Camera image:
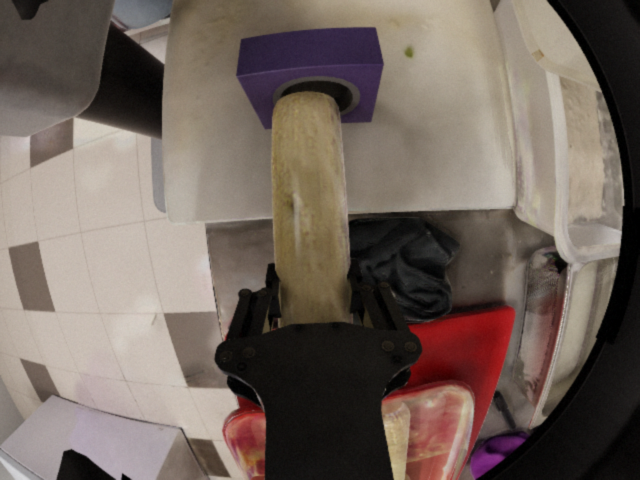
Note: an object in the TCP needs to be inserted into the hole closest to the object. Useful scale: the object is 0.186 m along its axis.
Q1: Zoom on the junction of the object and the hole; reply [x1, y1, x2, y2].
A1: [130, 40, 440, 350]
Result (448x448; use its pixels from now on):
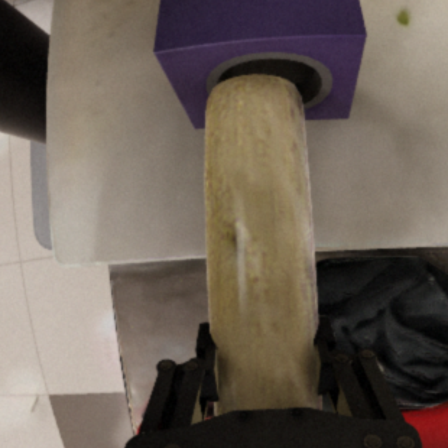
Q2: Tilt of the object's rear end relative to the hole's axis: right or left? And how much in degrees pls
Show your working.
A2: Leading end at (254, 90)
50 mm back along its center line: (258, 185)
If it were straight, that would be at (257, 185)
The difference has a component of 0.7 px right
At about 2.27 px/mm, that's 0.7 / 2.27 = 0.3 mm
Its rear end leans asin(0.3 / 50) = 0° that way
Final answer: 0 deg
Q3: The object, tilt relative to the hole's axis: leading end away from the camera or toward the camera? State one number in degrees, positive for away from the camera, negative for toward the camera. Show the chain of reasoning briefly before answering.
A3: Leading end at (254, 90)
50 mm back along its center line: (258, 185)
If it were straight, that would be at (257, 185)
The difference has a component of 0.2 px away from the camera
At about 0.76 px/mm, that's 0.2 / 0.76 = 0.3 mm
Its rear end leans asin(0.3 / 50) = 0° that way
Final answer: 0
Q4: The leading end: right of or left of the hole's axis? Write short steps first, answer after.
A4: Leading end at (254, 90), hole at (269, 86)
Gap along the axis ≈ 0.3 mm
Pushed straight in, it lands at (254, 90)
Its miss has a component of 15.5 px left
Scale that way ≈ 2.09 px/mm
Offset = 15.5 / 2.09 = 7.4 mm
Final answer: Left
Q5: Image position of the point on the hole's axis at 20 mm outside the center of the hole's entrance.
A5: (271, 122)
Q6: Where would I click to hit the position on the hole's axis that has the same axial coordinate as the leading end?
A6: (269, 87)
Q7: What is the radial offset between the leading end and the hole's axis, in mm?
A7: 7.8
